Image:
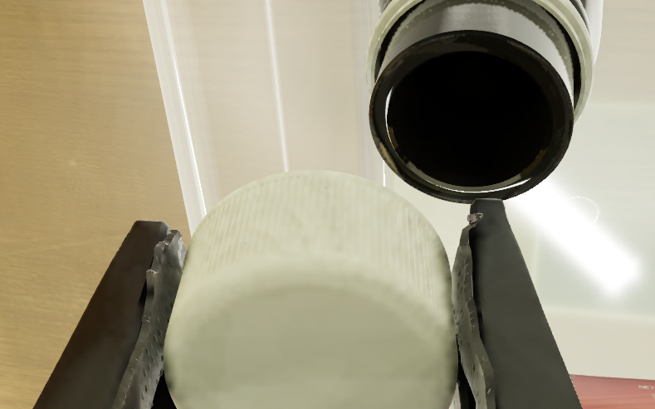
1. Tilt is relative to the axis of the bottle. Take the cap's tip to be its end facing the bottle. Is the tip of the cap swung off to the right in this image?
No.

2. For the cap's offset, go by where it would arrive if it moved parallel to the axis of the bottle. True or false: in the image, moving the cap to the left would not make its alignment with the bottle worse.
False

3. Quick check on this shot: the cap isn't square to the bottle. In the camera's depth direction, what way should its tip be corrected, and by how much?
Toward the camera, 7.5°

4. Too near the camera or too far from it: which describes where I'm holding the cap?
Too far from it.

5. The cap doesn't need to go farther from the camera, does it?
No, it doesn't.
